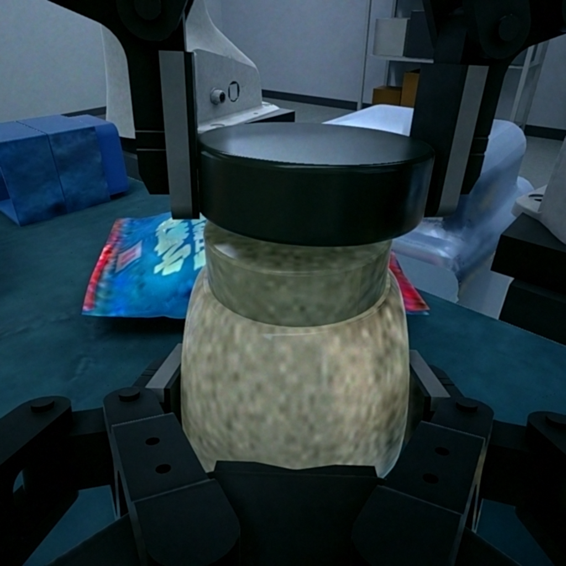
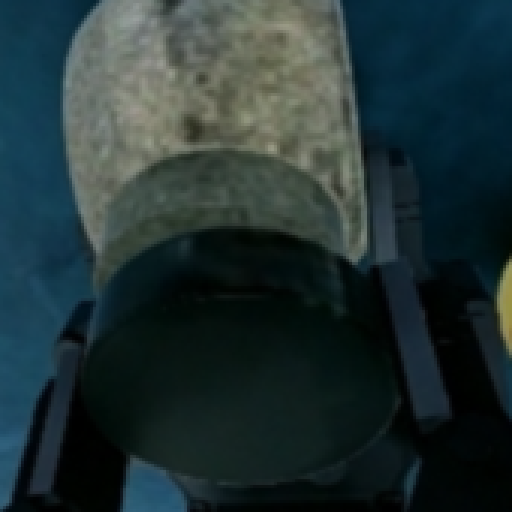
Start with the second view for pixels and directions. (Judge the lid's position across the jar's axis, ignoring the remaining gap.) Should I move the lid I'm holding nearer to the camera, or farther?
I should move it nearer.

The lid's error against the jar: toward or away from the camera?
Away

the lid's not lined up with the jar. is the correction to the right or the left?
to the left

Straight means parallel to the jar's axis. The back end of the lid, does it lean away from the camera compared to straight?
No
